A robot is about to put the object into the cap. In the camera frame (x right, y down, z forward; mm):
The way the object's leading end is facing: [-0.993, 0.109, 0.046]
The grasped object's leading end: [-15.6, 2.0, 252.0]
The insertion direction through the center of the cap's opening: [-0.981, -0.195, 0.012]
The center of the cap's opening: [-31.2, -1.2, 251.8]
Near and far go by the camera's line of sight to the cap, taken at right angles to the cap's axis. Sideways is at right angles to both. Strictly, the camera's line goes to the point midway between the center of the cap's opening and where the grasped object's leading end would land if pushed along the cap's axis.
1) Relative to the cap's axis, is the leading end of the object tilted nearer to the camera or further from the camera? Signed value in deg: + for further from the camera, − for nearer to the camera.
2

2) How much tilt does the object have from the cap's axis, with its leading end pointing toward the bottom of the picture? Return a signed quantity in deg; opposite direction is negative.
17

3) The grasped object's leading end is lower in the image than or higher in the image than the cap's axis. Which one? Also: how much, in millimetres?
Lower, 0.1 mm

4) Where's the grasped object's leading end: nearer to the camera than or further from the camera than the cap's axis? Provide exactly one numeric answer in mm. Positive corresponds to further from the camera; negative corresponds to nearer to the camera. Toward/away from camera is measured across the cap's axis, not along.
0.4
